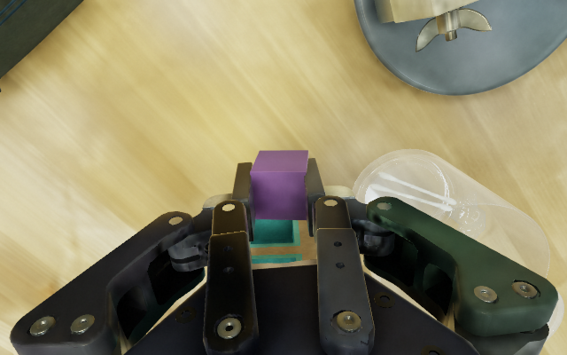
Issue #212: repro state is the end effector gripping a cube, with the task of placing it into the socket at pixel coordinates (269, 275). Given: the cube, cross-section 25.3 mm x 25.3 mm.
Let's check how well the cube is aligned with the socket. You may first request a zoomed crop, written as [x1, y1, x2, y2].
[130, 90, 370, 330]
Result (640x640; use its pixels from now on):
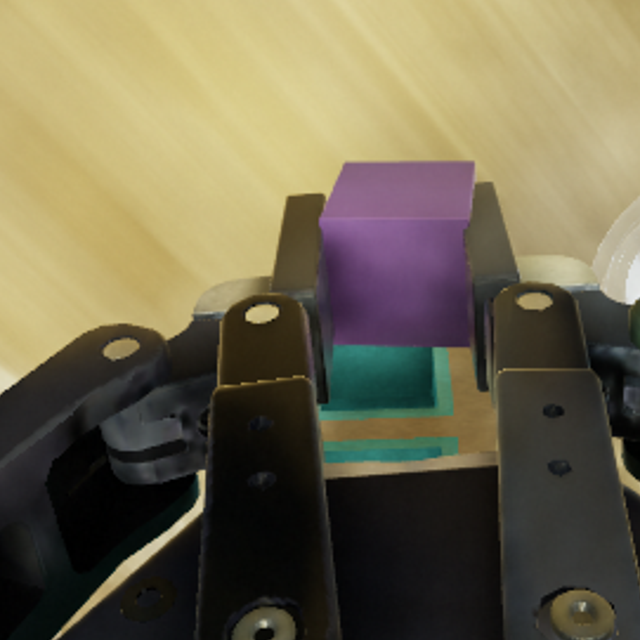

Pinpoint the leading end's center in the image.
(408, 310)

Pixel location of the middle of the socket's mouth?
(370, 495)

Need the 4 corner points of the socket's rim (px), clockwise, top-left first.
(302, 452), (441, 446), (450, 544), (288, 551)

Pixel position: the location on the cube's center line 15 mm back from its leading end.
(404, 240)

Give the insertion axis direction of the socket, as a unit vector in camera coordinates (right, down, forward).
[0.03, 0.92, 0.39]

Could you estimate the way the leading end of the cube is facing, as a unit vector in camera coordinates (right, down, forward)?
[0.05, 0.89, 0.45]

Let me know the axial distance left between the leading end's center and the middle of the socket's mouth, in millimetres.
30

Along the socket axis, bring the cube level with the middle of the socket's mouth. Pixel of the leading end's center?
(412, 442)

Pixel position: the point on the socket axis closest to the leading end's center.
(362, 354)

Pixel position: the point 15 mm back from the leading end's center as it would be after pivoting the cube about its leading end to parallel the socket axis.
(405, 238)

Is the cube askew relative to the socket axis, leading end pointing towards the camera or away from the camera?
Away

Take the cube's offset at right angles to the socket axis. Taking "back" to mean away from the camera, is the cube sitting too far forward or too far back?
too far back

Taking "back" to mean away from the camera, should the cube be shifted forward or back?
forward

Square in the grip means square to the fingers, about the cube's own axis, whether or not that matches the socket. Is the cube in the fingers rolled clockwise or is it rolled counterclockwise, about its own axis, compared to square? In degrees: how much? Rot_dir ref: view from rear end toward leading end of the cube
9 deg clockwise

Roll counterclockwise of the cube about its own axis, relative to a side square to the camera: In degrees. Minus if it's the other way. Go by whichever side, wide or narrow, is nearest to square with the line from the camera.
-8

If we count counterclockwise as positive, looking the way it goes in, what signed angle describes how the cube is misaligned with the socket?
-8°

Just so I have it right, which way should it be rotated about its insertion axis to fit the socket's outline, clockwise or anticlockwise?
Anticlockwise

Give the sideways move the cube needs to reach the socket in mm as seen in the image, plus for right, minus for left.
-9 mm
